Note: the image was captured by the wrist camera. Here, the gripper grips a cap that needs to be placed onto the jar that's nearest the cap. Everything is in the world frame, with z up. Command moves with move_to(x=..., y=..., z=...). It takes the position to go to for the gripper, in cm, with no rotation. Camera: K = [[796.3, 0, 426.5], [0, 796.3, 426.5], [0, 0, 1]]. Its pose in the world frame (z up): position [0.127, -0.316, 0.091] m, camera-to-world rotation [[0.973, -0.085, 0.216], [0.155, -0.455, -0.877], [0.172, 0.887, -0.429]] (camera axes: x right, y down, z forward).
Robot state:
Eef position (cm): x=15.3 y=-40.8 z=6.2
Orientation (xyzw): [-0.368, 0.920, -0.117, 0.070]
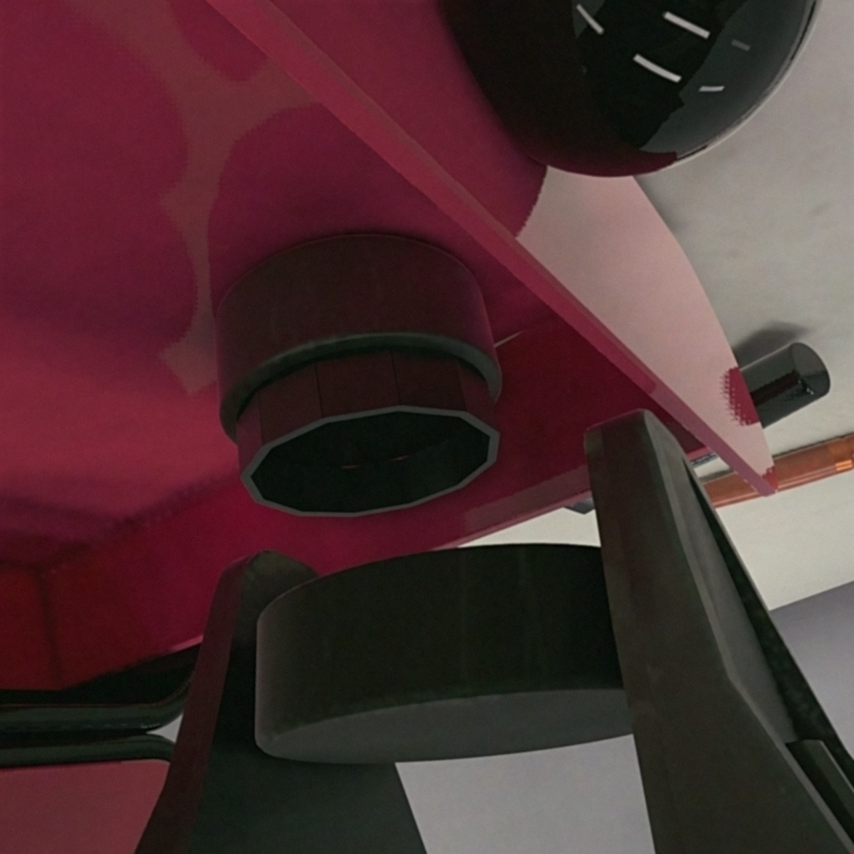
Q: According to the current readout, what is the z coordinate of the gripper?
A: 6.2 cm

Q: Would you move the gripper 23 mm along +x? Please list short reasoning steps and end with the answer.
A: Now at x=15.3 y=-40.8 z=6.2
Move by x=2.3 y=0.0 z=0.0
x: 15.3 + 2.3 = 17.6
y: -40.8 + 0.0 = -40.8
z: 6.2 + 0.0 = 6.2
So: move_to(x=17.6, y=-40.8, z=6.2)
